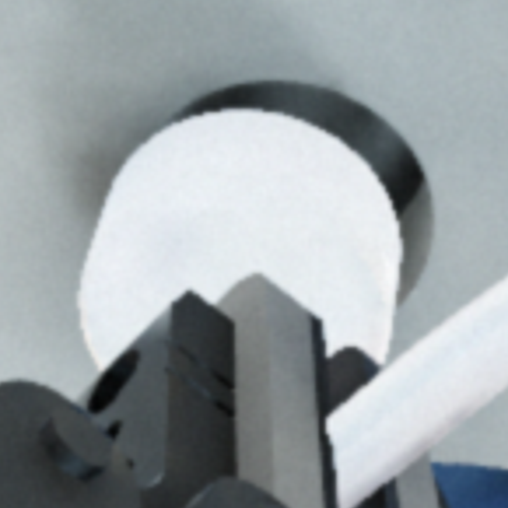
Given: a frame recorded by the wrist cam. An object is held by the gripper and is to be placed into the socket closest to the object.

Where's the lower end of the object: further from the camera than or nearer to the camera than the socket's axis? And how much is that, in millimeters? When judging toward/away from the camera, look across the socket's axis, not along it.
further, 0.3 mm
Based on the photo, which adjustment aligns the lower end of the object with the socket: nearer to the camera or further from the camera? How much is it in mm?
nearer, 0.3 mm
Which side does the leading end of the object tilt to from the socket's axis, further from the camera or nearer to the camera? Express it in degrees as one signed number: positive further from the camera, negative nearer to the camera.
-4
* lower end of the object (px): (253, 233)
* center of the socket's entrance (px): (278, 222)
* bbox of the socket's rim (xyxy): [124, 80, 434, 353]
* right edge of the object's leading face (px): (399, 254)
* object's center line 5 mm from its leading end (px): (247, 259)
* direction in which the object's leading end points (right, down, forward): [0.11, -0.60, 0.79]
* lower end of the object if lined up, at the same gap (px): (277, 233)
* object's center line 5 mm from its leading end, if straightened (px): (250, 256)
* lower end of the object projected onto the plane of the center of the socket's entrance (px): (254, 222)
